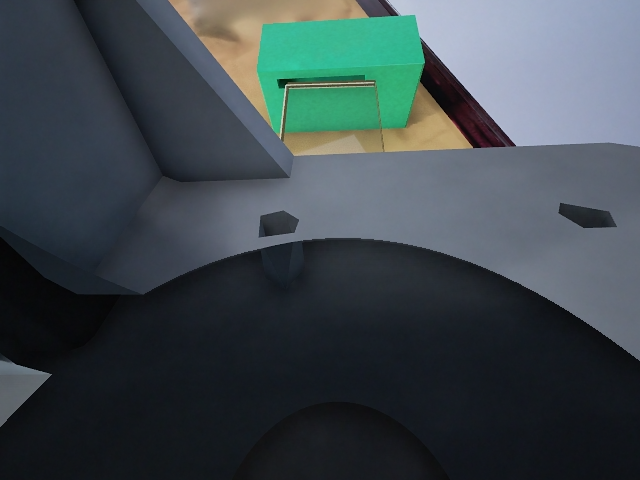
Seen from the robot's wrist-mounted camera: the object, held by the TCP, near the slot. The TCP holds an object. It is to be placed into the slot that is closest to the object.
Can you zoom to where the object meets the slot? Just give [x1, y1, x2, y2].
[230, 0, 460, 230]
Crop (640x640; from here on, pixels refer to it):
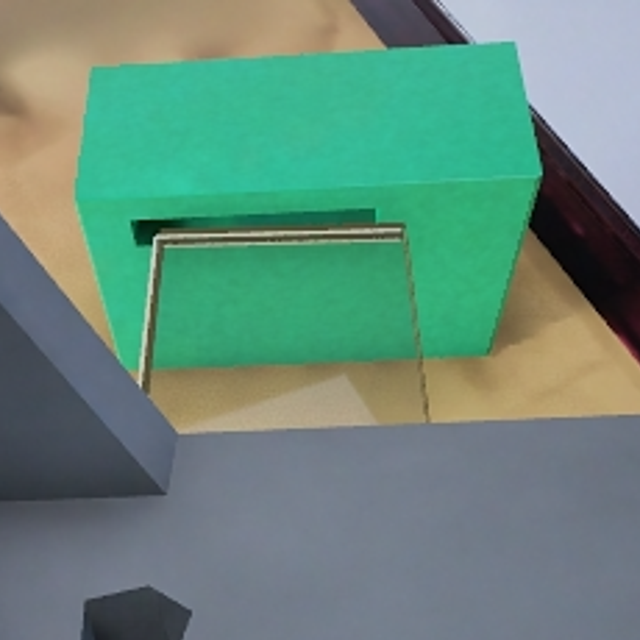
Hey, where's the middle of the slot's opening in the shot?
[254, 227]
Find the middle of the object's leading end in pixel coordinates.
[280, 228]
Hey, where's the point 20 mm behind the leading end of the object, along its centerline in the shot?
[280, 296]
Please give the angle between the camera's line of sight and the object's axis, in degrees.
35
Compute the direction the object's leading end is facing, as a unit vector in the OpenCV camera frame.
[0.01, -0.90, 0.43]
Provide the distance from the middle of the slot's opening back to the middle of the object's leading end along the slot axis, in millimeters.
16.9
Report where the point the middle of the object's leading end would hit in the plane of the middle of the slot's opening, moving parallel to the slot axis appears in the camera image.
[279, 172]
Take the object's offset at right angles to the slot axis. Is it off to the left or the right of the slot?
right
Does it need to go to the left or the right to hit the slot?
left
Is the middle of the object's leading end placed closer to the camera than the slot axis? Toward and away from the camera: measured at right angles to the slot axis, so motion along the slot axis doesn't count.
Yes
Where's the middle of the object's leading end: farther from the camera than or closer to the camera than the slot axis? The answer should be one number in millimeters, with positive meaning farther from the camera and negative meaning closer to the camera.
-13.0
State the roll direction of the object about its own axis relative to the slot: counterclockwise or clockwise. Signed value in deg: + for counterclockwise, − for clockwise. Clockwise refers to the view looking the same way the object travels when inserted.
0
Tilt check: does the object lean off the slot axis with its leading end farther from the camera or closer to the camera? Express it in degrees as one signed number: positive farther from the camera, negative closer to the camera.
3
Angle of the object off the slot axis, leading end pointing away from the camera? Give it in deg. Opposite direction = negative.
3
